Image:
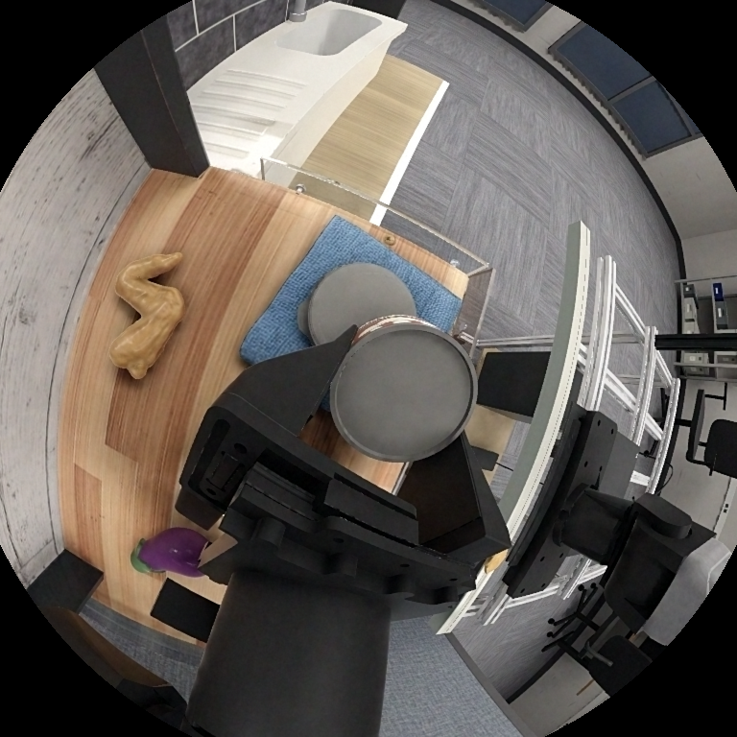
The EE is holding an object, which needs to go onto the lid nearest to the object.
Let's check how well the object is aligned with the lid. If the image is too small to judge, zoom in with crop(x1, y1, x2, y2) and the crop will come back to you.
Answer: crop(210, 150, 610, 550)
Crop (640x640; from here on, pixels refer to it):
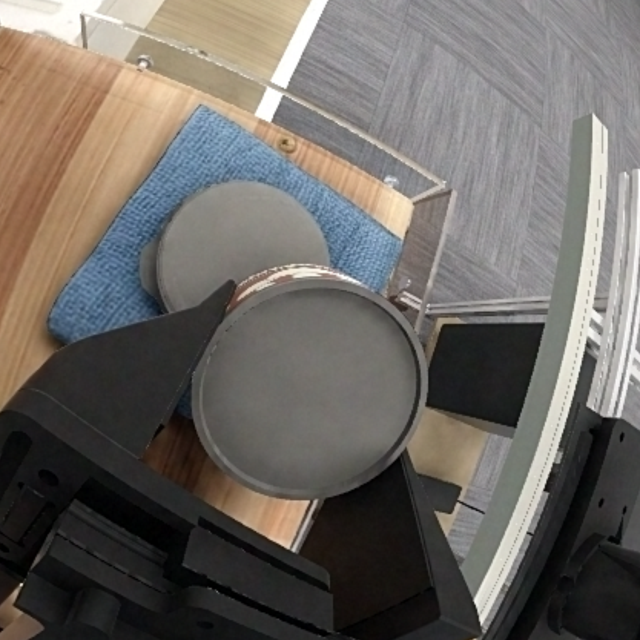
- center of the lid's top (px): (249, 265)
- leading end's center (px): (297, 362)
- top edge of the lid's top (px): (237, 178)
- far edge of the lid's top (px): (331, 257)
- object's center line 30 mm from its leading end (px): (314, 400)
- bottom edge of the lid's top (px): (262, 355)
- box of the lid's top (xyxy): [159, 179, 331, 354]
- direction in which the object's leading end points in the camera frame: [-0.06, -0.31, 0.95]
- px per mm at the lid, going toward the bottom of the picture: 2.9
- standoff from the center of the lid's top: 12.9 mm
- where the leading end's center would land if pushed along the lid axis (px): (284, 360)
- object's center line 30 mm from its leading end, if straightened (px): (338, 370)
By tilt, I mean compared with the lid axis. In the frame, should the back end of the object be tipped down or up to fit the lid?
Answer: up
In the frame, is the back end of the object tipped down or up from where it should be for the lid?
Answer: down
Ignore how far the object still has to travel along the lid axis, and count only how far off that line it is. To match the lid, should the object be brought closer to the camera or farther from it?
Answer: Closer
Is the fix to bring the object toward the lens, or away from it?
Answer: Toward the lens, 7.8 mm.
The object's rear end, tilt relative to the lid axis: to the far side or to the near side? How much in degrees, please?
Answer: near side, 14°
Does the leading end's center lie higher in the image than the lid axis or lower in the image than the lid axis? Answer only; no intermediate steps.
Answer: lower
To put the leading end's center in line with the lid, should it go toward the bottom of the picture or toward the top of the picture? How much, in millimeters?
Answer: up, 34.6 mm
